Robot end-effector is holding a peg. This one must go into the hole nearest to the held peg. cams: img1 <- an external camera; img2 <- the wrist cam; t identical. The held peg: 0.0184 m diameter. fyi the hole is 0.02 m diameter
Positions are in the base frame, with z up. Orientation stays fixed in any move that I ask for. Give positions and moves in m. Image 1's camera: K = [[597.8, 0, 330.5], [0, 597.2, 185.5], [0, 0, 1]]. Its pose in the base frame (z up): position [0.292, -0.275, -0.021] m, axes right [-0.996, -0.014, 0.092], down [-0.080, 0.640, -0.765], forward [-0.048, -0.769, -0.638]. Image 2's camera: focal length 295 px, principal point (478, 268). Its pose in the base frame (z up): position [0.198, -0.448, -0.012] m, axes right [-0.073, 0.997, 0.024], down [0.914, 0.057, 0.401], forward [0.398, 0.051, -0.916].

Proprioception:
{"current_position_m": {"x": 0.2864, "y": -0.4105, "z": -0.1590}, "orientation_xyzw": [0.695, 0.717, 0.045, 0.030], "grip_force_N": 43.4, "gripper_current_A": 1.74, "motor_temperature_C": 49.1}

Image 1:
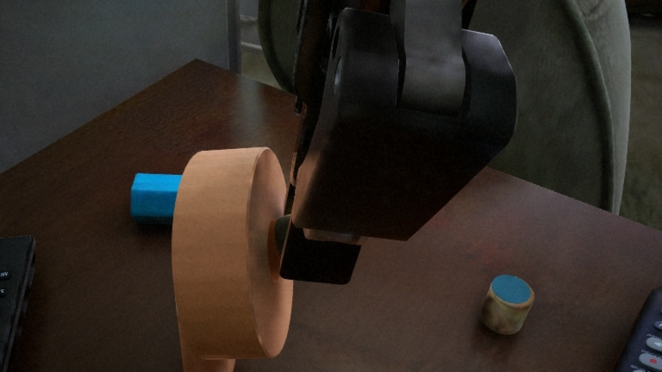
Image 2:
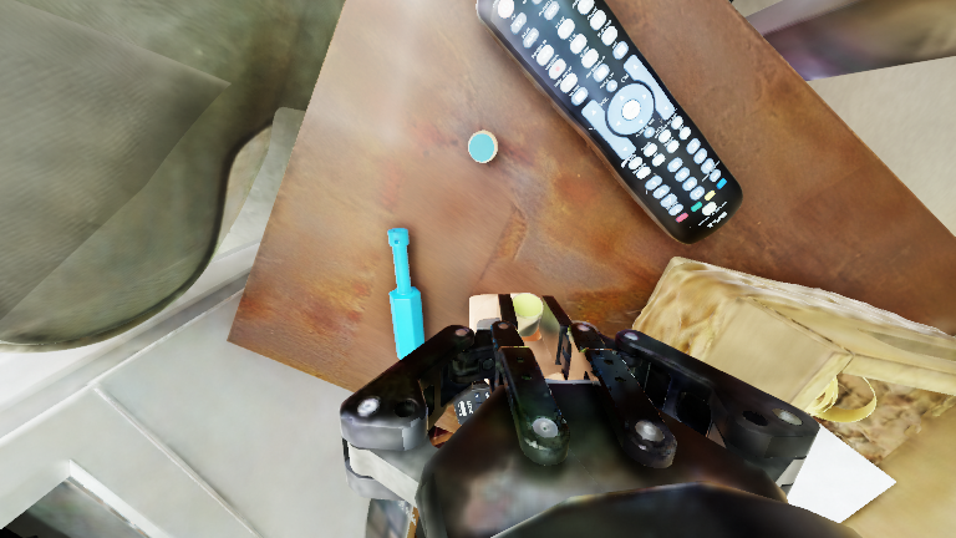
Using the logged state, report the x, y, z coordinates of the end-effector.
{"x": 0.2864, "y": -0.4105, "z": -0.1590}
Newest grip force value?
43.4 N
